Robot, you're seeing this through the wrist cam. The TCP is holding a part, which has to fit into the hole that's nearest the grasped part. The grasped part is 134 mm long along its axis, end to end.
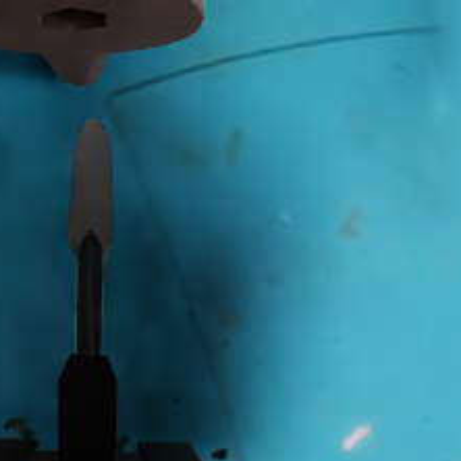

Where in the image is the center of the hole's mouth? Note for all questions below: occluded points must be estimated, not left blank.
(72, 20)

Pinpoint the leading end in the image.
(92, 118)

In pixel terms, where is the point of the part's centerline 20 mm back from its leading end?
(89, 283)

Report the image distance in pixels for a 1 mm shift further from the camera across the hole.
2.8

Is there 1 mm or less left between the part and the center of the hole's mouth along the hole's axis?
No

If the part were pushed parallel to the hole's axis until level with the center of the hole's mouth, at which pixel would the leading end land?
(93, 21)

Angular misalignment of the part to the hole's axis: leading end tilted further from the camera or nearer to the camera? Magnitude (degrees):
11° further

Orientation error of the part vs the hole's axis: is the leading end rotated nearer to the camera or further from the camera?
Further

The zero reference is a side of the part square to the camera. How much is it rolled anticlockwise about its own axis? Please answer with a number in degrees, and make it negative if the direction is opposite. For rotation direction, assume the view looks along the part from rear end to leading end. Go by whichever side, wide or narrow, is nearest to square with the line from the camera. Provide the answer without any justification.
1
